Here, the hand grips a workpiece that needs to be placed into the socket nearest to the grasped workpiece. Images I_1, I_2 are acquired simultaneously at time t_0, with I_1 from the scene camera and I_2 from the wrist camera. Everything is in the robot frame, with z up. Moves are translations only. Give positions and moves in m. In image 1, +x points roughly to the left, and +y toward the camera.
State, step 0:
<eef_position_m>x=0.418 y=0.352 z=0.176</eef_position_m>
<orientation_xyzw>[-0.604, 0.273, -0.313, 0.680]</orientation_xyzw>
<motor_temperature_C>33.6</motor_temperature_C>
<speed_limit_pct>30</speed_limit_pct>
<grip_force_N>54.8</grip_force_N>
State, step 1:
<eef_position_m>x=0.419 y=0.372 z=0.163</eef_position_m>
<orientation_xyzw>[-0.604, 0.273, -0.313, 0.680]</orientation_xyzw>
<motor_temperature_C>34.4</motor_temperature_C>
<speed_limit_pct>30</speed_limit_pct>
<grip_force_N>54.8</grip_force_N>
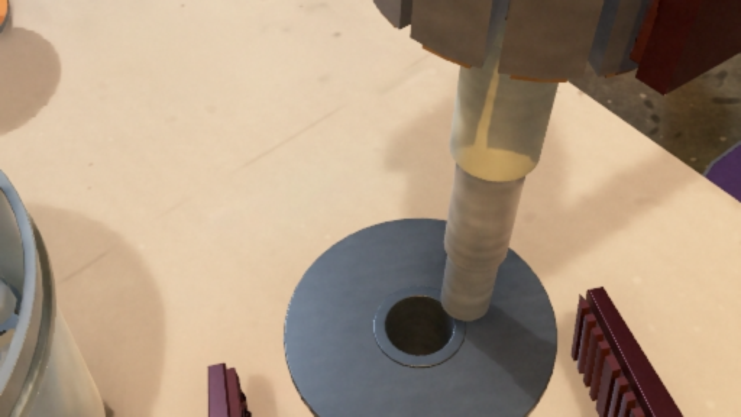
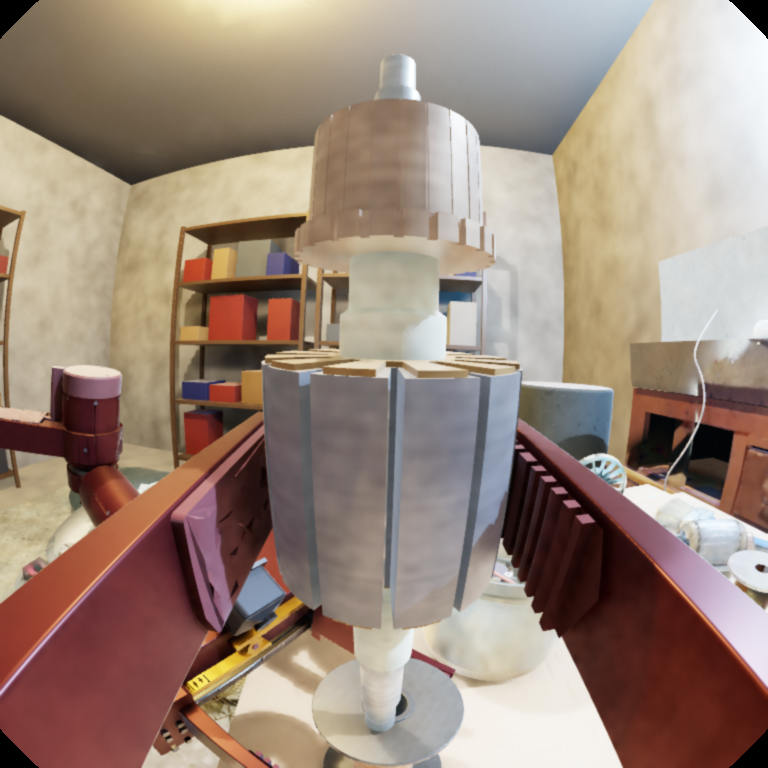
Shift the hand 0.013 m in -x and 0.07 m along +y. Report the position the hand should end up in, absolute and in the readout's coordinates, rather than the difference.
x=0.406 y=0.442 z=0.163

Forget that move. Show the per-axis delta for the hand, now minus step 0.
x=0.001 y=0.020 z=-0.013

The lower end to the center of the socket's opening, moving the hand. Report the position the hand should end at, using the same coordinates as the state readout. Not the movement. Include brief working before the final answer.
Now at x=0.419 y=0.372 z=0.163
Move by x=0.009 y=0.004 z=-0.001
x: 0.419 + 0.009 = 0.428
y: 0.372 + 0.004 = 0.376
z: 0.163 - 0.001 = 0.162
Final answer: x=0.428 y=0.376 z=0.162
